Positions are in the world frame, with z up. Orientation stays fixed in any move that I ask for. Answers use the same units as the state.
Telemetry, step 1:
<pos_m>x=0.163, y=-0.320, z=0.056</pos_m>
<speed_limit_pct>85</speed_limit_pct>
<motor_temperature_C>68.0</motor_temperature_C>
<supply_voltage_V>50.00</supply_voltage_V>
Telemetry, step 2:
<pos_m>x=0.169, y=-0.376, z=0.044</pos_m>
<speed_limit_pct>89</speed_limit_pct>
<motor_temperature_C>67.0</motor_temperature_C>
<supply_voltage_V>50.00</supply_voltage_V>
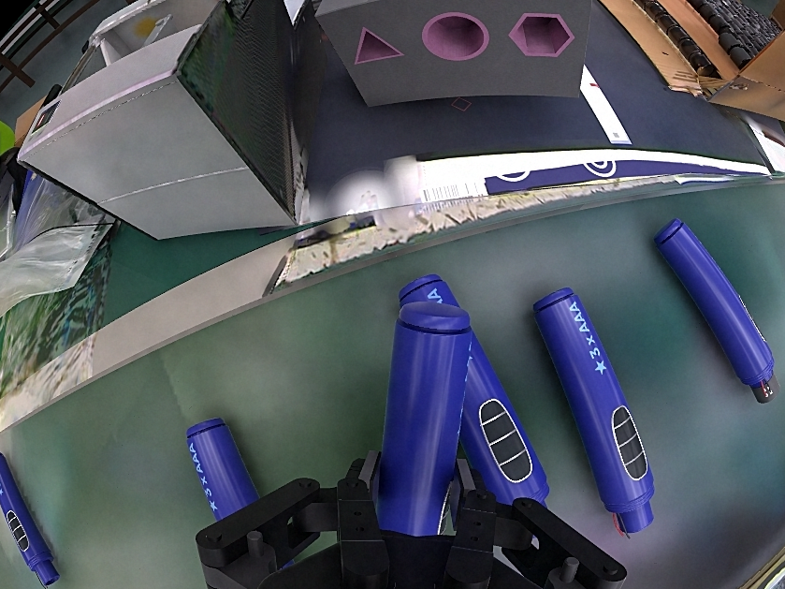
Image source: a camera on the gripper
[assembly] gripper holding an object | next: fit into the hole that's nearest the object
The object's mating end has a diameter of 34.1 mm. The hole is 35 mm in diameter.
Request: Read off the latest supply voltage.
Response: 50.00 V
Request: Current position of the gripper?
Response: x=0.169, y=-0.376, z=0.044
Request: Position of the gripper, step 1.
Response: x=0.163, y=-0.320, z=0.056
